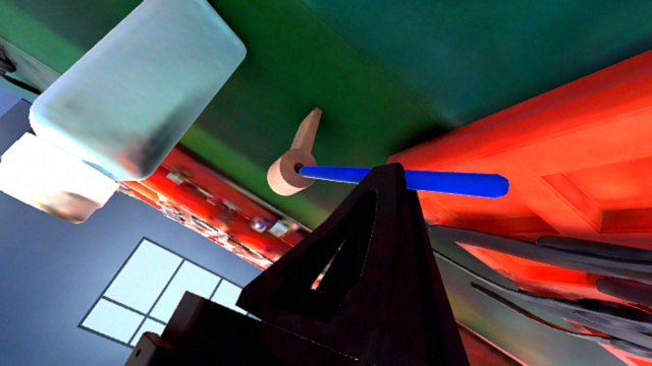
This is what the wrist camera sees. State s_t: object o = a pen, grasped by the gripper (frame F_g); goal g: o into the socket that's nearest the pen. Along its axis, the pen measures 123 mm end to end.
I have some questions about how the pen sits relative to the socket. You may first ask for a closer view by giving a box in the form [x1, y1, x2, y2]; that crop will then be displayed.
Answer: [240, 100, 350, 210]
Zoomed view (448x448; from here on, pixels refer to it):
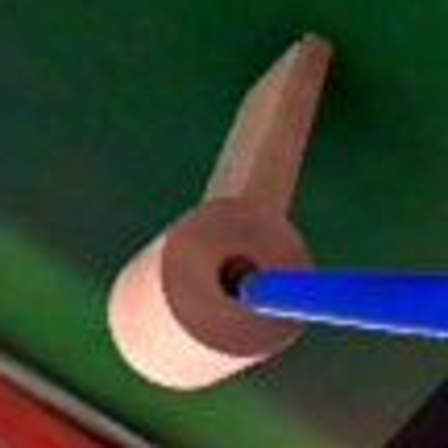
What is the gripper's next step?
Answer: Swing the pen's tail end 12° left and 14° up in the image, pivoting on its leading end. Shift the pen 2.7 mm up in the image. Then push it straight in.
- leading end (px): (247, 289)
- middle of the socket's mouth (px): (240, 276)
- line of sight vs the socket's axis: 24°
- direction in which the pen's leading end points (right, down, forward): [-0.58, -0.07, 0.81]
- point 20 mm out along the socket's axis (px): (286, 245)
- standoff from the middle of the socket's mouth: 3.1 mm
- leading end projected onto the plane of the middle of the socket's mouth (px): (241, 293)
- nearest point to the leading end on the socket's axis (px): (246, 272)
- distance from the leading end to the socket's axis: 2.7 mm
